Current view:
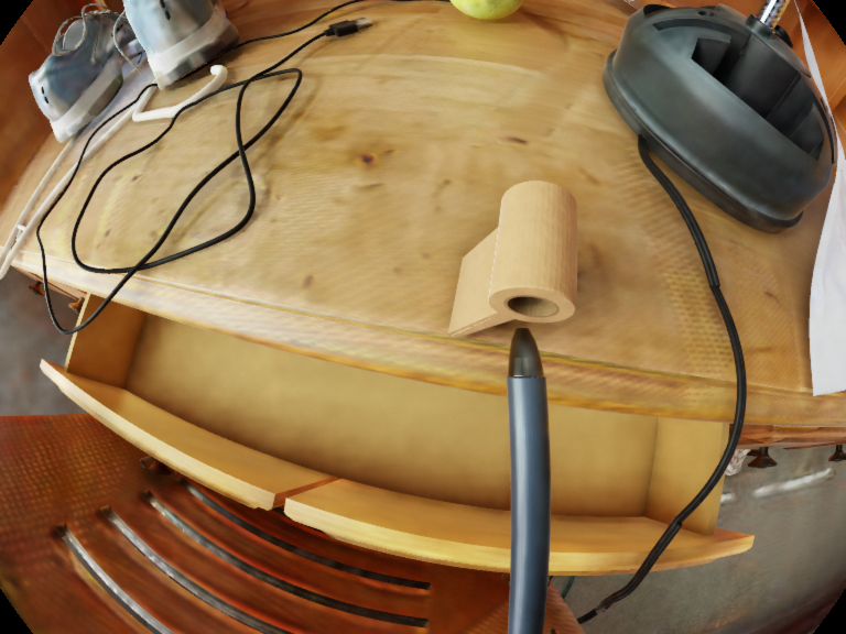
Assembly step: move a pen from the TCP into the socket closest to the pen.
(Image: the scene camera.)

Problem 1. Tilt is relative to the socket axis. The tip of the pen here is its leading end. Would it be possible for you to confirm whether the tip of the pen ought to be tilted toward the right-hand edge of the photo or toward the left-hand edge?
It ought to be tilted toward the right-hand edge.

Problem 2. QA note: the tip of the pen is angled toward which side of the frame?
Left

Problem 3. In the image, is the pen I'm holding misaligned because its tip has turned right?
No

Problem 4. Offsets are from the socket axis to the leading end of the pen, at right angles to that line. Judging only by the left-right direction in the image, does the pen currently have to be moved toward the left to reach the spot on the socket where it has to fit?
No

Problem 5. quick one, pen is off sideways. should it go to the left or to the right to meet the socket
to the right

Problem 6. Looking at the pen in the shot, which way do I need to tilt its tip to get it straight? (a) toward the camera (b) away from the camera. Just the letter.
b

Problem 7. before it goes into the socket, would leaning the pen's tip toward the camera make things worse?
yes

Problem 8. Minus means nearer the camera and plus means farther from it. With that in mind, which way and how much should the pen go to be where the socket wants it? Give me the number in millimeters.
-6.7 mm
